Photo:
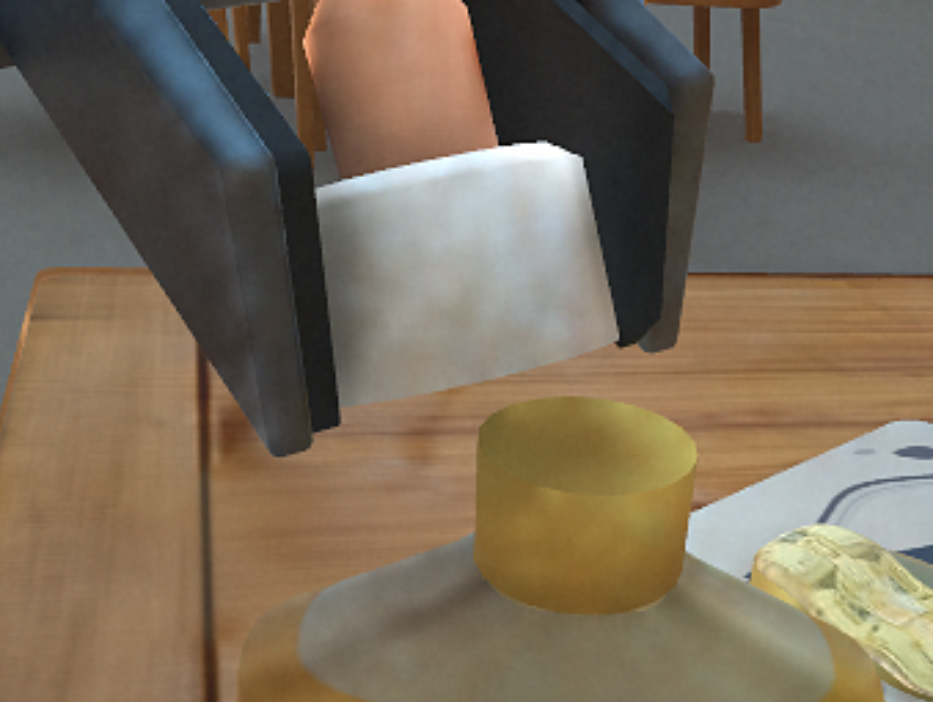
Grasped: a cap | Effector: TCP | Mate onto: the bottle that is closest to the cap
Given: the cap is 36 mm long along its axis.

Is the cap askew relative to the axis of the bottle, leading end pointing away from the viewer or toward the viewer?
toward
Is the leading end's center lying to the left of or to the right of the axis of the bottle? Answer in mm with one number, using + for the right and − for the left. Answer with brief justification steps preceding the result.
Leading end at [470, 369], bottle at [588, 442]
Gap along the axis ≈ 11.6 mm
Pushed straight on, it lands at [468, 472]
Its miss has a component of 118.0 px to the left
Scale that way ≈ 9.14 px/mm
Offset = 118.0 / 9.14 = 12.9 mm
Final answer: -12.9
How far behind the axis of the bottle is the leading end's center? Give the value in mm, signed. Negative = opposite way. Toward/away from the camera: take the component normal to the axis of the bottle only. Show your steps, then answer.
Leading end at [470, 369], bottle at [588, 442]
Gap along the axis ≈ 11.6 mm
Pushed straight on, it lands at [468, 472]
Its miss has a component of 38.3 px toward the viewer
Scale that way ≈ 4.11 px/mm
Offset = 38.3 / 4.11 = 9.3 mm
Final answer: -9.3
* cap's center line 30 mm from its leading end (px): [391, 49]
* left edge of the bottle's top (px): [476, 434]
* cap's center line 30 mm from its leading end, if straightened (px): [479, 46]
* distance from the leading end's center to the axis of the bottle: 15.9 mm
